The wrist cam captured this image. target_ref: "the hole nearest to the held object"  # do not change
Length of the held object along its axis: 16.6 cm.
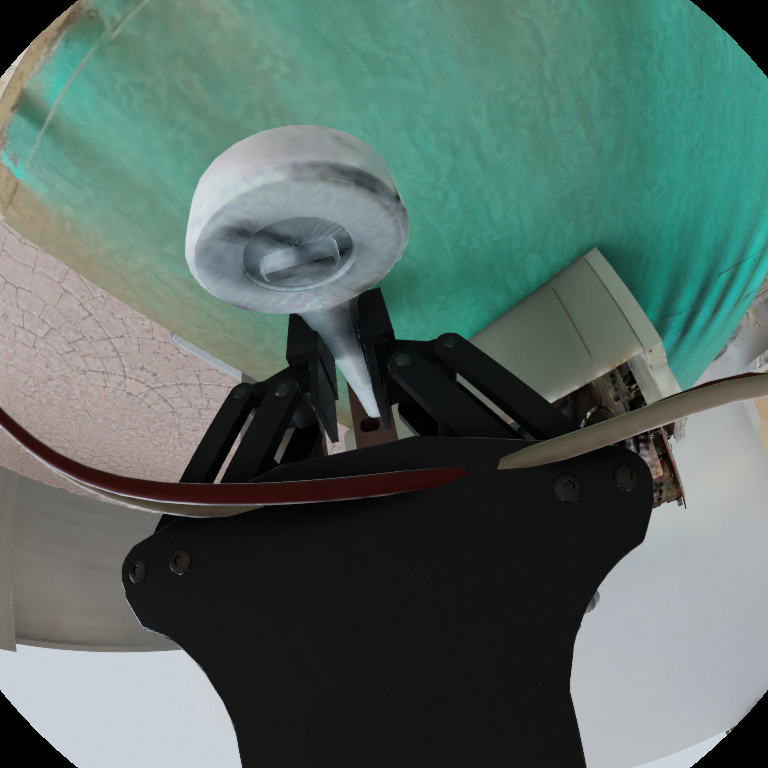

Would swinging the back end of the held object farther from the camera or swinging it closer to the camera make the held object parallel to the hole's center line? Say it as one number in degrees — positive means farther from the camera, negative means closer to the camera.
+14
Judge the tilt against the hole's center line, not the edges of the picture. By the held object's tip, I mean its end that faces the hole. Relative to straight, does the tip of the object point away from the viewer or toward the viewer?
away
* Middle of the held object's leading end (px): (377, 411)
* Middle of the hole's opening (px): (369, 424)
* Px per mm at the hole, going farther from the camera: 1.5
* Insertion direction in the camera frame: [0.11, 0.50, 0.86]
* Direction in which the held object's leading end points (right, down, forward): [0.07, 0.27, 0.96]
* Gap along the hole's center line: 13.1 mm
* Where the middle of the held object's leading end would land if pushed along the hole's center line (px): (379, 420)
